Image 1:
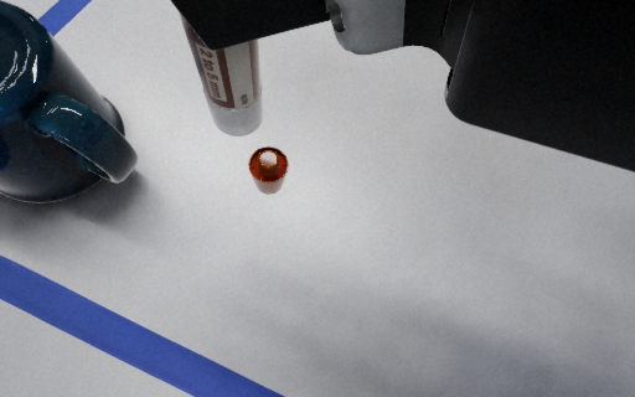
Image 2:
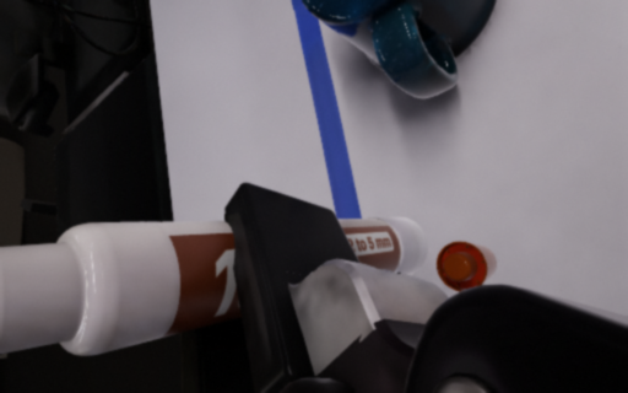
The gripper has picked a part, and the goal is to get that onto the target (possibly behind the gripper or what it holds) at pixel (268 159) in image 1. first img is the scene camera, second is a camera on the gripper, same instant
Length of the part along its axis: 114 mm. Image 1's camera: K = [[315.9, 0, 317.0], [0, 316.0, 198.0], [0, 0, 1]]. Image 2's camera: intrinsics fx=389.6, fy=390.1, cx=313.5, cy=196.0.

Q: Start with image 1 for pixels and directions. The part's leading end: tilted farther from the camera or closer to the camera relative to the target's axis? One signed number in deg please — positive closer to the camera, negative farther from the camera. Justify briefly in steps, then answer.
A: Leading end at x=238, y=114
20 mm back along its center line: x=231, y=78
If it were straight, that would be at x=231, y=76
The difference has a component of 1.9 px closer to the camera
At about 2.75 px/mm, that's 1.9 / 2.75 = 0.7 mm
Its rear end leans asin(0.7 / 20) = 2° that way, so its leading end points farther from the camera
Answer: -2
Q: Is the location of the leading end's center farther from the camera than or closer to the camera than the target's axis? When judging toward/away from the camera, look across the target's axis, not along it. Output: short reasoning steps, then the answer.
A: Image 1: leading end at x=238, y=114, target at x=268, y=159
Image 2: leading end at x=400, y=246, target at x=455, y=267
Let g be the gap along the axis, d the offset away from image 1's camera, and s the offset to the right in image 1
s ≈ -10.1 mm
In image 1 it looks 16.1 mm out along the axis: 0.44 g + 0.9 d + 0.07 s = 16.1
In image 2 it looks 13.6 mm out along the axis: 0.33 g - 0.81 d - 0.48 s = 13.6
Solving: g = 32.9 mm, d = 2.6 mm
Answer: Farther
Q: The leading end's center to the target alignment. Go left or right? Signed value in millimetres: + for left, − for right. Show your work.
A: Leading end at x=238, y=114, target at x=268, y=159
Gap along the axis ≈ 32.9 mm
Pushed straight on, it lands at x=245, y=155
Its miss has a component of 22.3 px left
Scale that way ≈ 2.21 px/mm
Offset = 22.3 / 2.21 = 10.1 mm
Answer: -10.1
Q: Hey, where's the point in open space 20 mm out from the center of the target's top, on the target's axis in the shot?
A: x=267, y=137
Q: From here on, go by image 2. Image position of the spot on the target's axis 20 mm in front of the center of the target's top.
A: x=434, y=272
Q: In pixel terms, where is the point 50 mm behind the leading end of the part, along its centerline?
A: x=290, y=260
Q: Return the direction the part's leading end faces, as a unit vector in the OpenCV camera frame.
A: [0.64, 0.04, 0.77]
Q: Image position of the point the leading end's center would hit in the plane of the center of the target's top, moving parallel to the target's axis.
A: x=440, y=242
